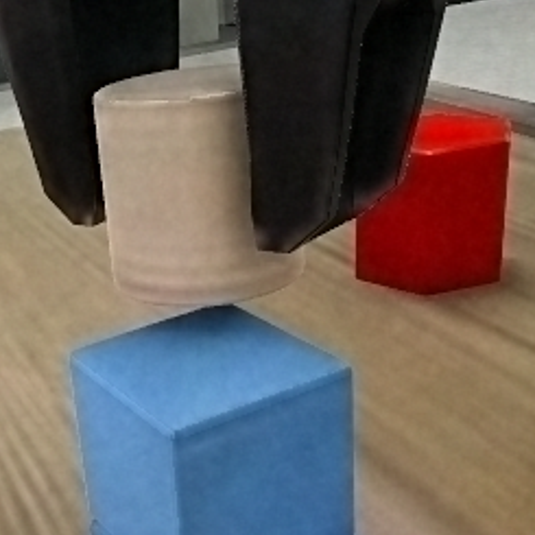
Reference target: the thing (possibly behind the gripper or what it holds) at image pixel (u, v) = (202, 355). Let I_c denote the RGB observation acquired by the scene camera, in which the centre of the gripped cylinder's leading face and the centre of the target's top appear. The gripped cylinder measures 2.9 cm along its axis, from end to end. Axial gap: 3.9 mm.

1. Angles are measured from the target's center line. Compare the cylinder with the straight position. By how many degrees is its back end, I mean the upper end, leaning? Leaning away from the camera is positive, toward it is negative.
+3.1°
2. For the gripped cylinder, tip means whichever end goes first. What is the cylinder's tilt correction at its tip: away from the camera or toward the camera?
The tip needs 3.1° away from the camera.
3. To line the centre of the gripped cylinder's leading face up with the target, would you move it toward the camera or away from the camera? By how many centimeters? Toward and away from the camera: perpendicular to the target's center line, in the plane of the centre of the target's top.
1.96 cm toward
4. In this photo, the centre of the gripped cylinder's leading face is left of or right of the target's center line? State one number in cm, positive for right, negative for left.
0.16
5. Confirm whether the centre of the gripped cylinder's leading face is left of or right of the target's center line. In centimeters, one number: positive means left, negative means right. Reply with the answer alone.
-0.16
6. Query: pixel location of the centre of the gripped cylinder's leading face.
(207, 275)
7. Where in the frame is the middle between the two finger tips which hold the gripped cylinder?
(213, 223)
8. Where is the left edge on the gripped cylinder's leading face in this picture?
(114, 283)
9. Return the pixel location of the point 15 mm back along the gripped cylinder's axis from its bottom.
(200, 179)
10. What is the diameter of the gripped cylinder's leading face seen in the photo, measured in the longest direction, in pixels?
191
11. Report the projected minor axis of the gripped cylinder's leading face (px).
61
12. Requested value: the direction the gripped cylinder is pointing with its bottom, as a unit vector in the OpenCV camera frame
[0.14, 0.92, 0.37]
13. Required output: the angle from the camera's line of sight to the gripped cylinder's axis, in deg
71.1
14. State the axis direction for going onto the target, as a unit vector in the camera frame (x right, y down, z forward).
[0.13, 0.90, 0.42]
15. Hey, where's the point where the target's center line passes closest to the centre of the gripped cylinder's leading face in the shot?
(200, 329)
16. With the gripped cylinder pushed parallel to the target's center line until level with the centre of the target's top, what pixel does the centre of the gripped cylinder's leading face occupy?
(209, 298)
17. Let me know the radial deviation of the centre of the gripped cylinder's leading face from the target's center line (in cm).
1.97
